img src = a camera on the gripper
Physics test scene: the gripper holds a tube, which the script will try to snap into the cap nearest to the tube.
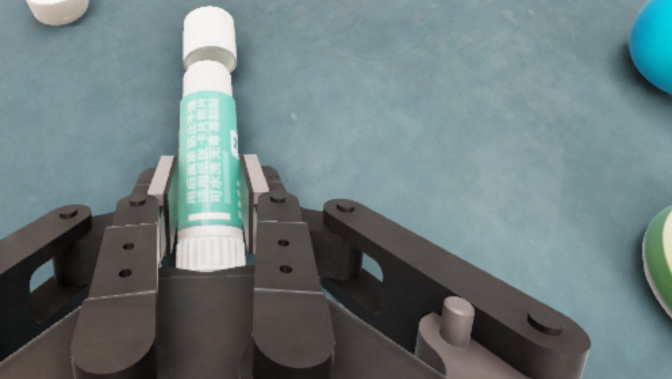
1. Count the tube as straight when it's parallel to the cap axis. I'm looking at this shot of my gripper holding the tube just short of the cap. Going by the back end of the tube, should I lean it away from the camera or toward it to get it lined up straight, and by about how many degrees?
Toward the camera, 2°
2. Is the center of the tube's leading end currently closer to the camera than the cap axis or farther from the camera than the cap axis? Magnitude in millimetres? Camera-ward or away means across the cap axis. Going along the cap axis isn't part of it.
Closer, 2.0 mm
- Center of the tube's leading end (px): (207, 72)
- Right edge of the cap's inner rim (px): (233, 63)
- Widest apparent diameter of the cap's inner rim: 46 px
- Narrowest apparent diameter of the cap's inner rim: 29 px
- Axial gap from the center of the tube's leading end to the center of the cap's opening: 6.6 mm
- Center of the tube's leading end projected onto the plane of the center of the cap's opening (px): (206, 61)
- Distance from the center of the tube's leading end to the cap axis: 2.5 mm
